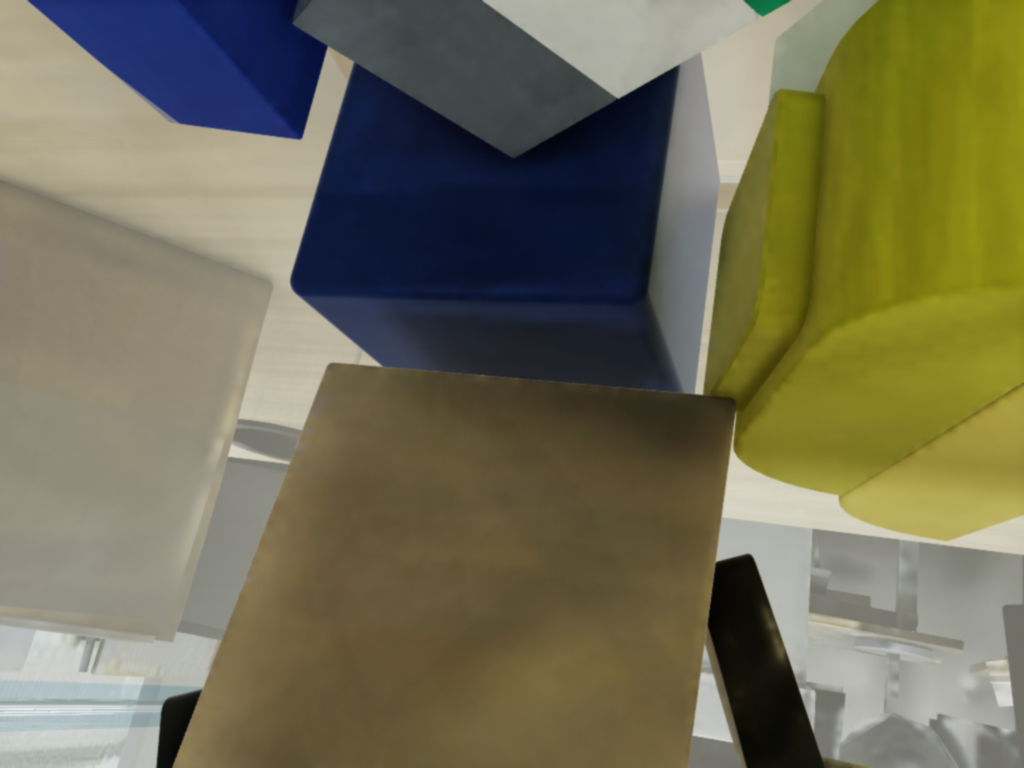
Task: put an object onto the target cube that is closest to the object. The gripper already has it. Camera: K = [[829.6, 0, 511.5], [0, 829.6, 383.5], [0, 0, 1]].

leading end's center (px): (540, 459)
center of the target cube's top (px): (507, 367)
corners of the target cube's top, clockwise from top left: (281, 289), (641, 299), (691, 430), (426, 408)
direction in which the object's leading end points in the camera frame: [0.20, -0.89, 0.42]
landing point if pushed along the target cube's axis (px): (555, 375)
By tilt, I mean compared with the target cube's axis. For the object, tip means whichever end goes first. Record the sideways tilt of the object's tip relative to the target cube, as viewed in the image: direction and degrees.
Right, 2°
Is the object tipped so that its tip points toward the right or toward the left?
Its tip points toward the right.
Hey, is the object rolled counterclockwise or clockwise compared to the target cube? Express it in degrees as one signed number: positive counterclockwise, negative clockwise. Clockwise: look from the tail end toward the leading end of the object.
-9
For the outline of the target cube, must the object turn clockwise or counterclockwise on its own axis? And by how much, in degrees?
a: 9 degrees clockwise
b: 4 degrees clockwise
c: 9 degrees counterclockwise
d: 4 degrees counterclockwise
c
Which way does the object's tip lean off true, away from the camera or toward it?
Away
